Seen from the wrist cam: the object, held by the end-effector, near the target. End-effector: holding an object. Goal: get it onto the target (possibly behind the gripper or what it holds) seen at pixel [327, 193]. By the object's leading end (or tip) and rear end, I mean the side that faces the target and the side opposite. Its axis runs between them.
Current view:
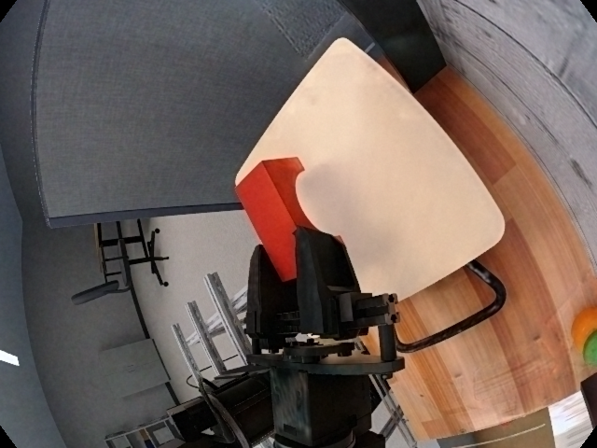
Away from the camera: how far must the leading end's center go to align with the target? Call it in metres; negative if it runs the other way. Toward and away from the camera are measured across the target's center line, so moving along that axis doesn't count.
-0.0086

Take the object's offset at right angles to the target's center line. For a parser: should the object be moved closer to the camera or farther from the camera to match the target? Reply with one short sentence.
It should be moved closer to the camera.

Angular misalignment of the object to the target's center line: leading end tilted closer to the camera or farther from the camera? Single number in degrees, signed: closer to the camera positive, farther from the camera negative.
-4

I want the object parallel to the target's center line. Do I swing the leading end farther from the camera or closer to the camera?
closer

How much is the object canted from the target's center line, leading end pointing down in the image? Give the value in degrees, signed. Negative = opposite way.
-10

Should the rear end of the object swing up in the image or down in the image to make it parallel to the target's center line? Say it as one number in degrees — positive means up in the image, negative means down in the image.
10

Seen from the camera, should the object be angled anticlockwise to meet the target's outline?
Yes

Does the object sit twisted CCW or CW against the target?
It sits twisted 10° CW.

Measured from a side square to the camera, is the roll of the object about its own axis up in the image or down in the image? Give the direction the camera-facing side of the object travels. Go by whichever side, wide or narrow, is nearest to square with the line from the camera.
up
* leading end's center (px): [306, 211]
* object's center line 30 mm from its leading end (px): [272, 225]
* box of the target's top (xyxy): [230, 33, 517, 340]
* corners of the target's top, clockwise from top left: [340, 33], [517, 238], [309, 340], [230, 176]
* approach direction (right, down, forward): [0.67, -0.10, 0.74]
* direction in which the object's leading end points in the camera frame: [0.60, -0.27, 0.75]
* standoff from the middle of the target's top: 0.0110 m
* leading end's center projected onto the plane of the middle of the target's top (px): [317, 210]
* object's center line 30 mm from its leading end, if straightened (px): [268, 215]
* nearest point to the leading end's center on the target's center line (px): [316, 193]
